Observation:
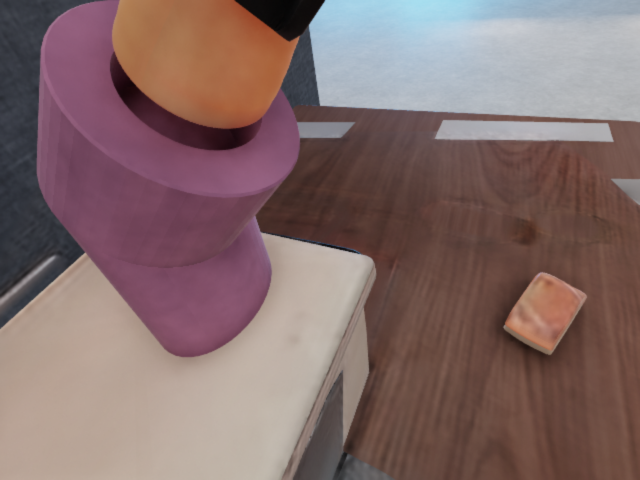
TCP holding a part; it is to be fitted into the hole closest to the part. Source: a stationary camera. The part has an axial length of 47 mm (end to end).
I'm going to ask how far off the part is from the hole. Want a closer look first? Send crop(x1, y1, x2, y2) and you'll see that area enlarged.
crop(40, 0, 390, 350)
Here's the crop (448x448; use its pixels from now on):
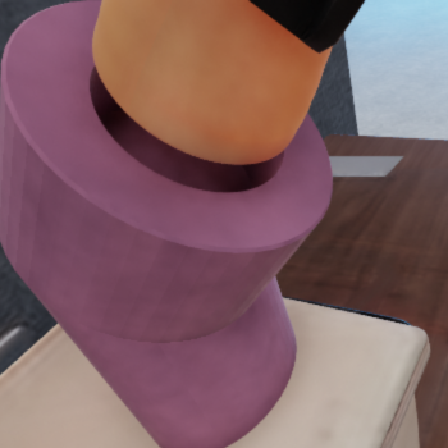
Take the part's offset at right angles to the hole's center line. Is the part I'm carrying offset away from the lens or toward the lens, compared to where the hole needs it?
It's offset toward the lens.
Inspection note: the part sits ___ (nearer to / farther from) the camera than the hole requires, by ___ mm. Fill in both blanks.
Nearer to, 2.1 mm
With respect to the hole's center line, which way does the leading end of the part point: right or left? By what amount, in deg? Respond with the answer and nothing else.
left, 1 degree
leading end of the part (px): (203, 90)
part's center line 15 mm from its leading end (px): (233, 18)
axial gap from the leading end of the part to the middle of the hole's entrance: 7.8 mm
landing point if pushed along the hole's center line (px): (190, 121)
